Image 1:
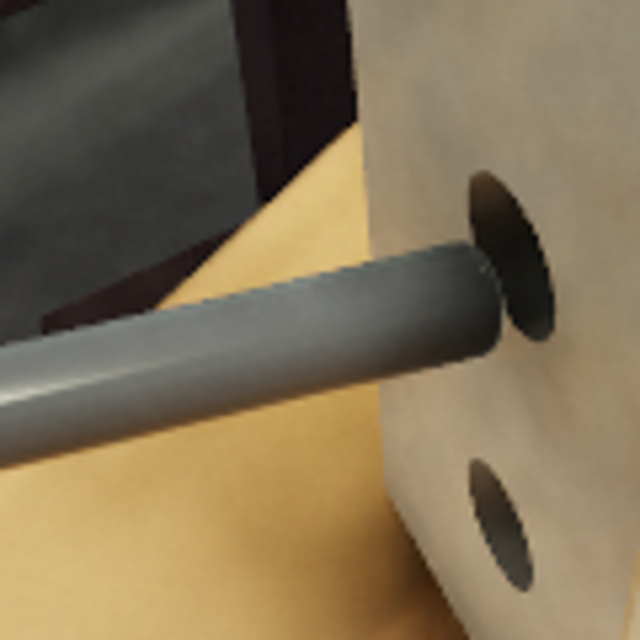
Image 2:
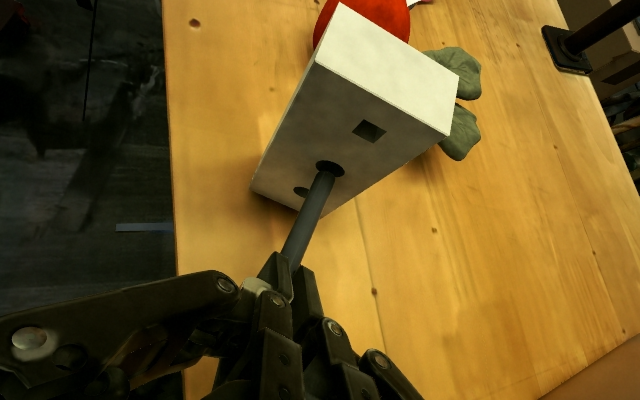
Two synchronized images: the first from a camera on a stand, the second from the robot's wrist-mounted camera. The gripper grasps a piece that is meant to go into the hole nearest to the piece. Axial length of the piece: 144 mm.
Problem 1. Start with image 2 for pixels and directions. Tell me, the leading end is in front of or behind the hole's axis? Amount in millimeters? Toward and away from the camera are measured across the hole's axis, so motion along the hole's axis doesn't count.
3.3 mm behind

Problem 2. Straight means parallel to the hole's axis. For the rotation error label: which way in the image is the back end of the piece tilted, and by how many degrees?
Left, 4°

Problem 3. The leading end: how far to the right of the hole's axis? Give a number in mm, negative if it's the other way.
-0.4

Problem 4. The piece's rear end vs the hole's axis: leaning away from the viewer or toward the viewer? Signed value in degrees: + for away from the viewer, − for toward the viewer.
-6

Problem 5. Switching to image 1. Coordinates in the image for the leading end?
(488, 294)

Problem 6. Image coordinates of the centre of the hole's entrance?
(510, 257)

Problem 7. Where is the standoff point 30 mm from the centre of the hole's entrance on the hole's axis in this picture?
(212, 370)

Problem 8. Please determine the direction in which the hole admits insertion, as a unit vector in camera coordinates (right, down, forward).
[0.94, -0.35, 0.06]

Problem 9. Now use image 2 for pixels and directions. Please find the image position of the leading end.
(327, 175)

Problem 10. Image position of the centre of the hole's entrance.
(329, 169)

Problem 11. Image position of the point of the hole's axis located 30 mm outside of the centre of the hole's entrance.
(314, 216)

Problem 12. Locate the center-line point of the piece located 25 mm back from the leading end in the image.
(311, 210)

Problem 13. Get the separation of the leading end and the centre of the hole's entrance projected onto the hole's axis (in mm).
2.5

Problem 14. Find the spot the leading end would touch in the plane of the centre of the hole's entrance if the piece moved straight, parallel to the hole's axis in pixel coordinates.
(328, 171)

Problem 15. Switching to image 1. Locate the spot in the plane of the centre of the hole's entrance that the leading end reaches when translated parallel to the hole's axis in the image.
(511, 285)

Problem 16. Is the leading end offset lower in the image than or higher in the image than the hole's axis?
lower

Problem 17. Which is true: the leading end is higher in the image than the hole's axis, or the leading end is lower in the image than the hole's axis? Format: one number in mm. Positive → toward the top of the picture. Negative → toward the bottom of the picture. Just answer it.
-2.5

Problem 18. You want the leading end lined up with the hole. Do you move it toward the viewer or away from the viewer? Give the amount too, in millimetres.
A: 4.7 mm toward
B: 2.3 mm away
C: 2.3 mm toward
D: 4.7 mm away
C

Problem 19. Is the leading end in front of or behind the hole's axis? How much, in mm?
2.3 mm behind
